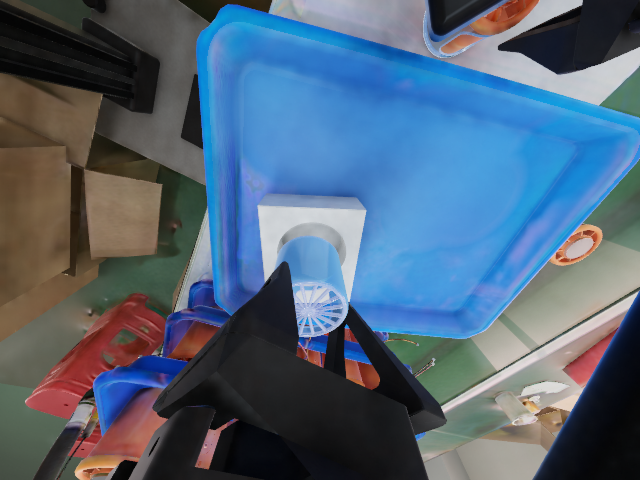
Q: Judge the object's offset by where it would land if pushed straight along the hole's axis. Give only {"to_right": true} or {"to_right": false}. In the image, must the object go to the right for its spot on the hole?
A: {"to_right": true}
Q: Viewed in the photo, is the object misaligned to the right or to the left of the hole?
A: Left
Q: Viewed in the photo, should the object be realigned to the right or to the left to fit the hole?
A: Right
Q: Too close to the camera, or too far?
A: Too far.
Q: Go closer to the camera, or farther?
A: Closer.
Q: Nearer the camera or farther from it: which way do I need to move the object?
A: Nearer the camera.
